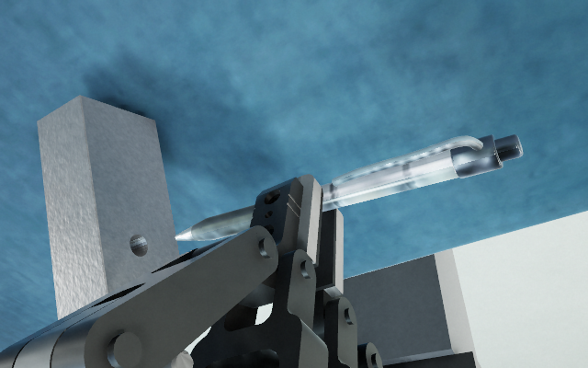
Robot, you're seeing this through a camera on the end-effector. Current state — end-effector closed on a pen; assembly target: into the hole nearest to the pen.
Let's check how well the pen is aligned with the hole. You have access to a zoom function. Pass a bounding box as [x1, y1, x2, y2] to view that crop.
[110, 150, 260, 300]
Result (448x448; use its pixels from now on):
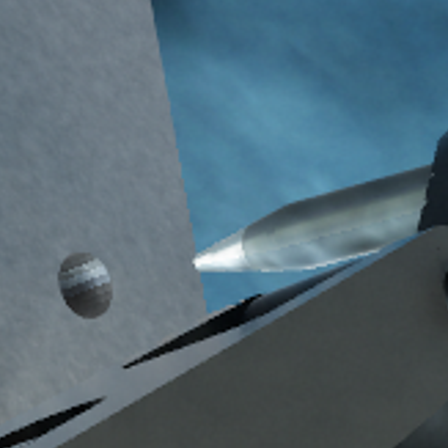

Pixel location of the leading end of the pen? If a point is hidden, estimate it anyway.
[201, 262]

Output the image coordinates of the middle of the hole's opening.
[85, 285]

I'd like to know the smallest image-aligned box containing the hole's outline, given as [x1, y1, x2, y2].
[58, 252, 112, 318]

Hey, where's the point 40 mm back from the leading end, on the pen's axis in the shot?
[404, 207]

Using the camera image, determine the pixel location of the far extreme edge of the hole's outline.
[109, 276]

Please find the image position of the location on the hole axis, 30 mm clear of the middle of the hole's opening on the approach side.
[233, 228]

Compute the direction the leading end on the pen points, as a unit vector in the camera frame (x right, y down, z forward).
[-0.82, 0.25, 0.52]

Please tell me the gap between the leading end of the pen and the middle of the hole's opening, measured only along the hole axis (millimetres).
20.6 mm

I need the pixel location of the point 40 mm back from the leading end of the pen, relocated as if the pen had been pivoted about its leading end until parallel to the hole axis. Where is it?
[419, 180]

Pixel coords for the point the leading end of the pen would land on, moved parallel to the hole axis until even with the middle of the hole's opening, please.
[102, 299]

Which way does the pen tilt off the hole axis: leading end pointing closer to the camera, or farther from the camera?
Farther

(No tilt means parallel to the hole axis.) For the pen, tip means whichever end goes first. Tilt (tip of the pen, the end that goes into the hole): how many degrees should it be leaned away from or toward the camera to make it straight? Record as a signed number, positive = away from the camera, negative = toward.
-8°

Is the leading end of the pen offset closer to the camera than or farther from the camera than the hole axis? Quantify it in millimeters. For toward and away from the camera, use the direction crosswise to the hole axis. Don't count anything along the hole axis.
Farther, 2.1 mm

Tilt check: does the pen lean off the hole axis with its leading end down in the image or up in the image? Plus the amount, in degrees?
Up, 4 degrees

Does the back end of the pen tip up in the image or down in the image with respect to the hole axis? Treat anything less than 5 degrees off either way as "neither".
neither
